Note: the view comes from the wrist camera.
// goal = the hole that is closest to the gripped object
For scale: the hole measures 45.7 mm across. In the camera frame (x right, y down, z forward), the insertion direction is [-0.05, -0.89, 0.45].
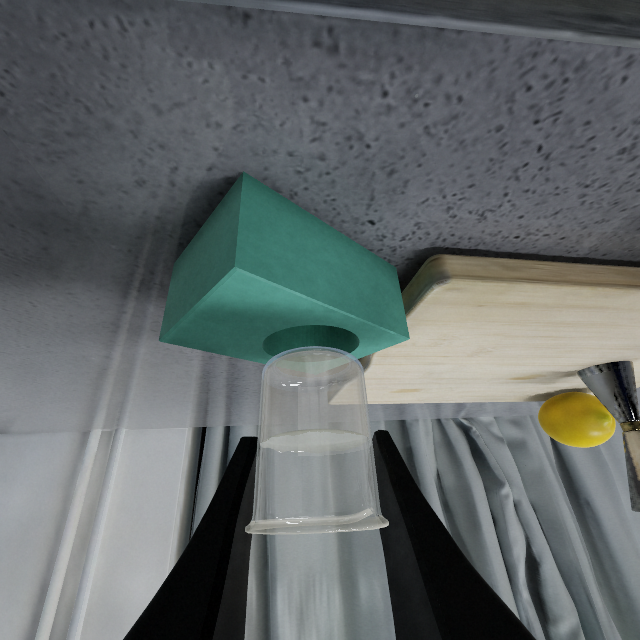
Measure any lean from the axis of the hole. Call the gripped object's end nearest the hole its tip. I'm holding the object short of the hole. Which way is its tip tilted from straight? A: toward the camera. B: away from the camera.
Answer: B

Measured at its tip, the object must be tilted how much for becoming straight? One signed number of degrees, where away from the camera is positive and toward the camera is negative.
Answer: -5°

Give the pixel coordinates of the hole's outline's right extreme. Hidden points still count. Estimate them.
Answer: (359, 344)

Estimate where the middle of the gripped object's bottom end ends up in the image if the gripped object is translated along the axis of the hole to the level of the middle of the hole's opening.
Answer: (311, 342)

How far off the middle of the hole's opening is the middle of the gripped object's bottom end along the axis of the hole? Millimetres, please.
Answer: 10.6 mm

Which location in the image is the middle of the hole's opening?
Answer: (311, 346)

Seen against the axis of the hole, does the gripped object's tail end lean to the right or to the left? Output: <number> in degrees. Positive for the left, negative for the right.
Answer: 1

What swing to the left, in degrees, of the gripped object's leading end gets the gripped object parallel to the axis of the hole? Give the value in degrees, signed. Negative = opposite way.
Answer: 1

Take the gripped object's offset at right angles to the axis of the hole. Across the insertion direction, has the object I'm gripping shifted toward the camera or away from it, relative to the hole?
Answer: It has shifted toward the camera.

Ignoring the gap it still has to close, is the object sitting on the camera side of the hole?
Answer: Yes

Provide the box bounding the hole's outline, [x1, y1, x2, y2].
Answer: [262, 325, 359, 362]

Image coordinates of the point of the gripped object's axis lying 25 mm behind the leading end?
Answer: (314, 421)

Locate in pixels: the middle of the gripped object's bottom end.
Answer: (312, 364)

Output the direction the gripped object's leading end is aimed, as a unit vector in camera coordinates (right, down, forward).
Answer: [-0.04, -0.85, 0.52]

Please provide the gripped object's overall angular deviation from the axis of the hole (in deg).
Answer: 5
